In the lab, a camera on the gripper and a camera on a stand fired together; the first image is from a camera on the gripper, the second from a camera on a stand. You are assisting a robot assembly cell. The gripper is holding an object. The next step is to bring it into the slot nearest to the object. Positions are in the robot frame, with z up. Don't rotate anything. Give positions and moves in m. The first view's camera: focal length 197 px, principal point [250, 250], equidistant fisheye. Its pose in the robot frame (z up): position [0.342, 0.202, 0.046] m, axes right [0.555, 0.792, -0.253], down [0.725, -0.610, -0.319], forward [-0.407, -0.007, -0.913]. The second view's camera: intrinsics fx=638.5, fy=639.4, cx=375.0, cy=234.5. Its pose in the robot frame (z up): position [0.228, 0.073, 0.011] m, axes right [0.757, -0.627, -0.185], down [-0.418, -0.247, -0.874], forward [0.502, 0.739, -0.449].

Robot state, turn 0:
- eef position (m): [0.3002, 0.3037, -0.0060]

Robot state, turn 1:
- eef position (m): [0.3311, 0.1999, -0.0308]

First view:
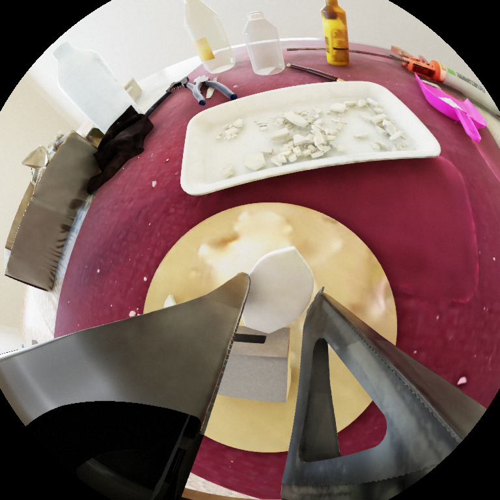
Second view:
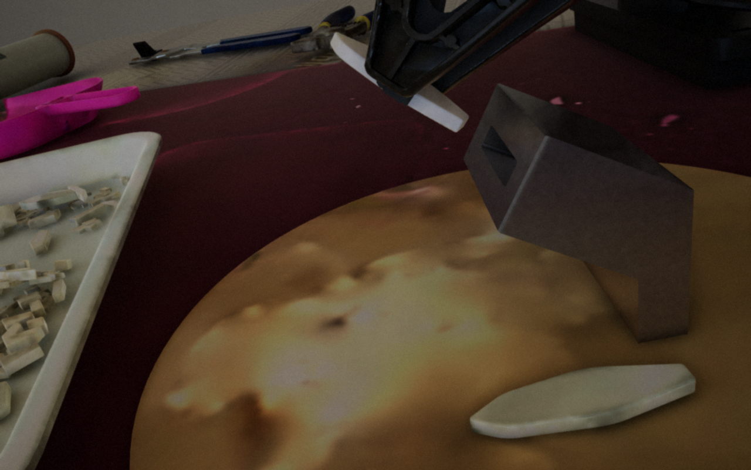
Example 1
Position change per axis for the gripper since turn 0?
[0.0309, -0.1038, -0.0248]
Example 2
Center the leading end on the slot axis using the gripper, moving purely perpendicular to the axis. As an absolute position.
[0.3239, 0.1917, -0.0318]
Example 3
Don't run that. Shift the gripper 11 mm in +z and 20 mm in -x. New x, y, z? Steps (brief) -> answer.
Now at [0.3311, 0.1999, -0.0308]
Move by [-0.0200, 0.0000, 0.0110]
x: 0.3311 - 0.0200 = 0.3111
y: 0.1999 + 0.0000 = 0.1999
z: -0.0308 + 0.0110 = -0.0198
=> [0.3111, 0.1999, -0.0198]
